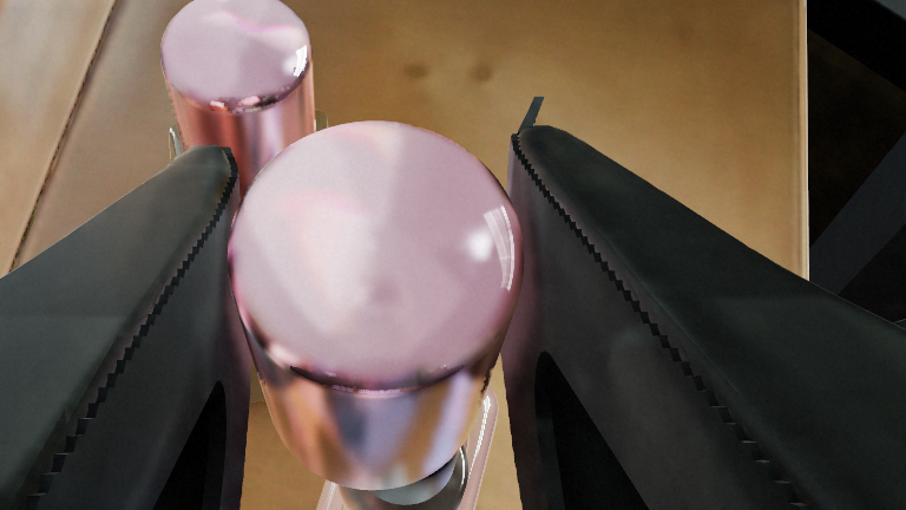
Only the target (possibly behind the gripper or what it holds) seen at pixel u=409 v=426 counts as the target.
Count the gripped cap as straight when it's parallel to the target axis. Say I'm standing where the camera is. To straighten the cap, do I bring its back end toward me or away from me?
Away
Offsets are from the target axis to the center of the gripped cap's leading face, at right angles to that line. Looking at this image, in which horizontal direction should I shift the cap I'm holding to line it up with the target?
To the right.
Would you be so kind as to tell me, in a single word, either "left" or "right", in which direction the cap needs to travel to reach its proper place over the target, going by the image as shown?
right
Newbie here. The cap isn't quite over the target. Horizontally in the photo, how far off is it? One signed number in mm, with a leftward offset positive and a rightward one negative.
+3.7 mm
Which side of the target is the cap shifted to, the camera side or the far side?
The camera side, 2.3 mm.
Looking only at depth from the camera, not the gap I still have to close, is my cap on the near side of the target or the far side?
It's on the near side.
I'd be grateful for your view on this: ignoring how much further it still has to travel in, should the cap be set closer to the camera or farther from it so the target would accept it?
farther
